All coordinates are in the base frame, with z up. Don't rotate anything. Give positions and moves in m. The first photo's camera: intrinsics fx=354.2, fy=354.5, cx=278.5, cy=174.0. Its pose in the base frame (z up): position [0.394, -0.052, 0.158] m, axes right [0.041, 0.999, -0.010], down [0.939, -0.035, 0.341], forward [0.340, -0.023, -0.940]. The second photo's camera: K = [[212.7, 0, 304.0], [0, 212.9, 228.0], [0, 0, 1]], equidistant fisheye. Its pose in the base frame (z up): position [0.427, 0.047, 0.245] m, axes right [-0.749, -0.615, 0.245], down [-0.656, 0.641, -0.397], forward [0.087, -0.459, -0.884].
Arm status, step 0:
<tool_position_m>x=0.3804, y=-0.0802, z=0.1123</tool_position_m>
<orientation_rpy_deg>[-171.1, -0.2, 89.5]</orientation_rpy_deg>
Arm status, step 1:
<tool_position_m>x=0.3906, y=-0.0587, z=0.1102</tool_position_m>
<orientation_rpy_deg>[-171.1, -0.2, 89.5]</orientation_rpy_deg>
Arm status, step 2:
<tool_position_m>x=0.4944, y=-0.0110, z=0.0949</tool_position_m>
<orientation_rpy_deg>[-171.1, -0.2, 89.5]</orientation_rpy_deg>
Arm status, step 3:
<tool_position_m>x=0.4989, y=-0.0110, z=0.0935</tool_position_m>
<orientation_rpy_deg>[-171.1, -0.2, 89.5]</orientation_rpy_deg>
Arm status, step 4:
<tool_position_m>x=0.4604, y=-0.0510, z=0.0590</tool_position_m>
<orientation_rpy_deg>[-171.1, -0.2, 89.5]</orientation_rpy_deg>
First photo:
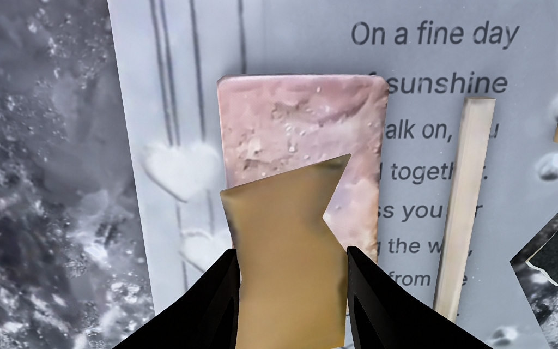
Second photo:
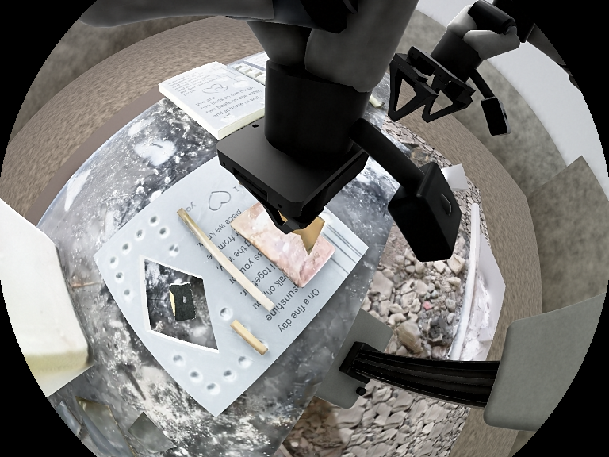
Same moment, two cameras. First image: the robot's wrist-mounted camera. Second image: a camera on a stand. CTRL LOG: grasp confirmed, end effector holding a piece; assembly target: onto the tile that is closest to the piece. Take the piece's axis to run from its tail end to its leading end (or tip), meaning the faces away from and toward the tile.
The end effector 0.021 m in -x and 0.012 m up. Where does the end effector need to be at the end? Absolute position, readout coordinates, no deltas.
x=0.4394, y=-0.0510, z=0.0710
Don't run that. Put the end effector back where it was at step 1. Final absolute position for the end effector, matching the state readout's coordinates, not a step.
x=0.3906, y=-0.0587, z=0.1102
